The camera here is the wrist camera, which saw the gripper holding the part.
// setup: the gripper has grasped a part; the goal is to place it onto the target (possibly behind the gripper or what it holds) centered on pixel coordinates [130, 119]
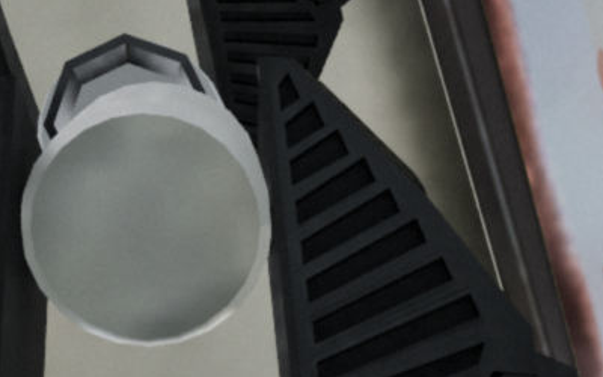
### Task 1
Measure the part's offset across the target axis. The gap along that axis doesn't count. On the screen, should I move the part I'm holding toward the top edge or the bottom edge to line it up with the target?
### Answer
top
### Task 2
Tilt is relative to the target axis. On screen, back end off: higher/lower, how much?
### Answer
Lower, 11°
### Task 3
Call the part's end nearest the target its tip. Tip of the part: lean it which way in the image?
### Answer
Left
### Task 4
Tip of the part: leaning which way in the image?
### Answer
Right
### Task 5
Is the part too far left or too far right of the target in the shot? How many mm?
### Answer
Right, 3.7 mm
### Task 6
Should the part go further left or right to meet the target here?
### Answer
left
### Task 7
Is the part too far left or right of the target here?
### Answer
right
